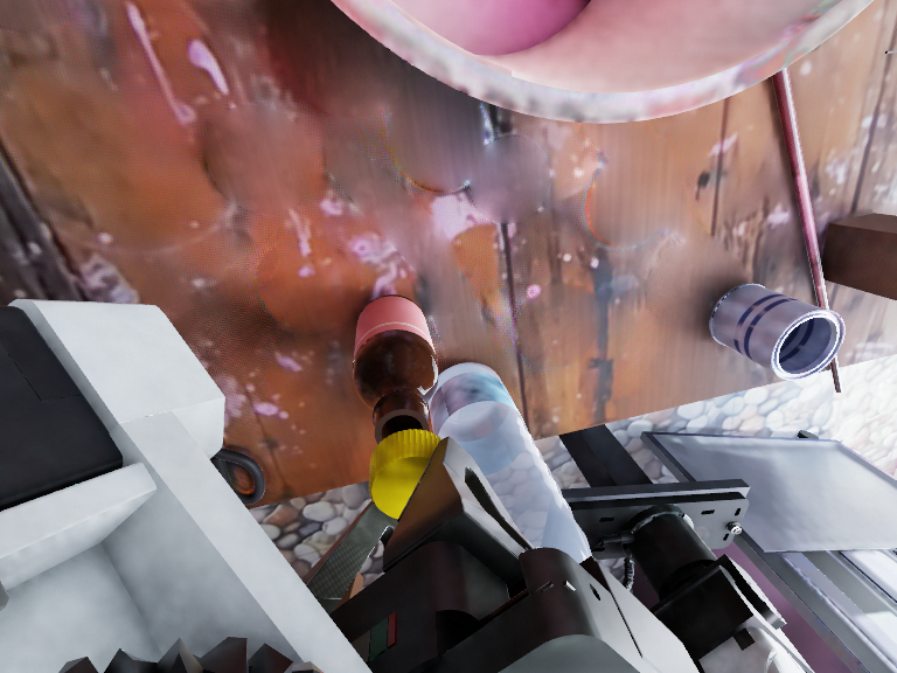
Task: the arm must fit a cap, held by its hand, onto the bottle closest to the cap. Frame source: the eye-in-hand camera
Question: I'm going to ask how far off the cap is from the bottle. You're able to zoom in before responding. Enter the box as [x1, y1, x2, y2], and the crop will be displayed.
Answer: [330, 350, 520, 540]
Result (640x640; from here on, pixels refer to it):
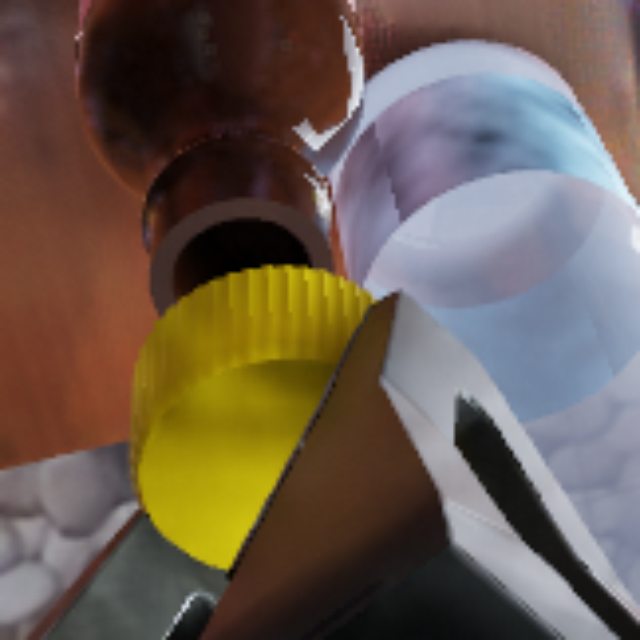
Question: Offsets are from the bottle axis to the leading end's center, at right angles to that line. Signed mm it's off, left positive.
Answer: -2.4 mm
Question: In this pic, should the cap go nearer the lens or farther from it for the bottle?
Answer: Farther
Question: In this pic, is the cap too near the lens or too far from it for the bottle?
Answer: Too near
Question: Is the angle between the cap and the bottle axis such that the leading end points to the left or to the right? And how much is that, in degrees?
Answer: 1.6° right
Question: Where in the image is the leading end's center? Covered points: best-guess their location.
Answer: [273, 380]
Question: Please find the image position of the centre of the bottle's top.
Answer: [242, 276]
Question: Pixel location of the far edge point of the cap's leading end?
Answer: [284, 485]
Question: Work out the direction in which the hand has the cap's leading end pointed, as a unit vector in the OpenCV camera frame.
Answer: [-0.13, -0.40, 0.91]
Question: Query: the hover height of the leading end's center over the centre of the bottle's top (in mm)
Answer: 33.5
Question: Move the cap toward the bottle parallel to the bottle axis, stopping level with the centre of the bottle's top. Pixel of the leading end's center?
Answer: [254, 212]
